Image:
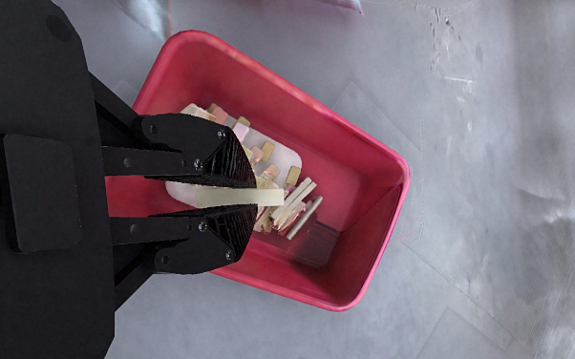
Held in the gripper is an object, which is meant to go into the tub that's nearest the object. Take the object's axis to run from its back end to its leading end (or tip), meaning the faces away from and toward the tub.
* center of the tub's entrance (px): (281, 190)
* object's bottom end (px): (242, 198)
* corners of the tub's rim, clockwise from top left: (185, 25), (414, 168), (352, 311), (85, 222)
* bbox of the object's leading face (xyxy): [196, 188, 283, 208]
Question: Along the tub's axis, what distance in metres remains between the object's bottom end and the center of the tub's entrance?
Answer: Can't tell exactly from nearly end-on: probably 0.0000 to 0.0150 m. A side view would settle it.
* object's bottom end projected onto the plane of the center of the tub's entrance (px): (242, 197)
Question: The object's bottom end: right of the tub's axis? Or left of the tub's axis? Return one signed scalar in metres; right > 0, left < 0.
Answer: -0.0253
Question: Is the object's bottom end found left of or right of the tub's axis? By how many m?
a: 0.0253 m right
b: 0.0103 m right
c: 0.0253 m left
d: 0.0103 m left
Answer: c
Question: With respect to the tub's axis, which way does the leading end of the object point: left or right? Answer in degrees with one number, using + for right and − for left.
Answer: -0.6
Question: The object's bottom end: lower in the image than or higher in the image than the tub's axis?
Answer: lower
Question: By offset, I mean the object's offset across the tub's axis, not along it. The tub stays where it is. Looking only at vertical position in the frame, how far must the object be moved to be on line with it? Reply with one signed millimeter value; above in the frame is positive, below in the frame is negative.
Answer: +4.9 mm
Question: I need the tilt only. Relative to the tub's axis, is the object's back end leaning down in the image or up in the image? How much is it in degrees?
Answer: up, 1.9 degrees
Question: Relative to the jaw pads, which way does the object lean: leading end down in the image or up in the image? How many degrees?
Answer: Unclear from this view: probably between 16.0 degrees up and 18.0 degrees down. I'd look again from closer, or from another side.
